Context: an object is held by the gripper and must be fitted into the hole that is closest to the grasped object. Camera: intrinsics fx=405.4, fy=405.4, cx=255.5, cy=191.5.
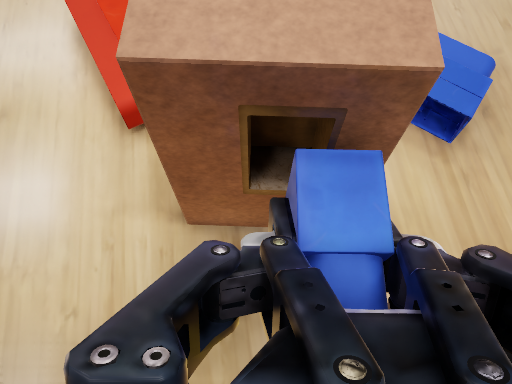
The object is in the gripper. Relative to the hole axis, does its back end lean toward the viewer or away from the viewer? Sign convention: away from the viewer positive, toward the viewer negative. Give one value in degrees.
+1
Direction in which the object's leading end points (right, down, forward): [0.01, -0.92, 0.40]
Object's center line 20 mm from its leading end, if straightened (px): [325, 229]
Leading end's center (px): [324, 185]
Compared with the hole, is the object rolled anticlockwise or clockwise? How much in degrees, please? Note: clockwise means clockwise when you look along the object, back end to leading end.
1 degree clockwise
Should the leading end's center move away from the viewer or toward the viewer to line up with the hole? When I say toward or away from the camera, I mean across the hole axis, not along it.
Toward
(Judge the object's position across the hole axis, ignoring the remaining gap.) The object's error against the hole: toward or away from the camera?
Away
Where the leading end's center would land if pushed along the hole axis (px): [323, 162]
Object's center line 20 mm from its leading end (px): [326, 230]
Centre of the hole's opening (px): [285, 159]
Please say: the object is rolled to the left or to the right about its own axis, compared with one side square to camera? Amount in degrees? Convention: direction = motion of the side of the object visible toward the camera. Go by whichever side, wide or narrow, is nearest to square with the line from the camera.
11 degrees right
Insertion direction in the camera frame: [0.03, -0.91, 0.41]
